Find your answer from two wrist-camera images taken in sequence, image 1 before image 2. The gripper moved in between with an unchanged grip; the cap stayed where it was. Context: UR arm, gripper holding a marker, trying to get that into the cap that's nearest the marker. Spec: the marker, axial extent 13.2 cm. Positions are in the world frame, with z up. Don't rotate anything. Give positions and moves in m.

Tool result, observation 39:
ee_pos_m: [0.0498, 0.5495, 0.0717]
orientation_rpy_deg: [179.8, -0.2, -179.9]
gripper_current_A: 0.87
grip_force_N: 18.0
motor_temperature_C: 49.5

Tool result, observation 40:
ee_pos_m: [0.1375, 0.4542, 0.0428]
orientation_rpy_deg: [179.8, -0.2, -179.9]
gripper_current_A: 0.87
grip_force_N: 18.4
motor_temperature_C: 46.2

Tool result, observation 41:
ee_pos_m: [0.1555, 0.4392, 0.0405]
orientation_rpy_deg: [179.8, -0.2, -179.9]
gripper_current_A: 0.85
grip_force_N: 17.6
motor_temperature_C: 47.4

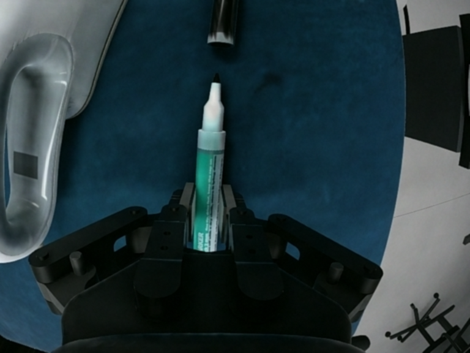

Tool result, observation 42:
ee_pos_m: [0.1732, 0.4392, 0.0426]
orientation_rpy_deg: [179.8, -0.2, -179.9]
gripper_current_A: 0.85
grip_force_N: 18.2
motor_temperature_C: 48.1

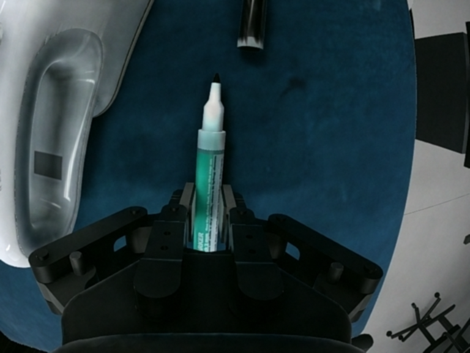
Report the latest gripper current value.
0.85 A
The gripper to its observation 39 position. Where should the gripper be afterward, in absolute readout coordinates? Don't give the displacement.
[0.0498, 0.5495, 0.0717]
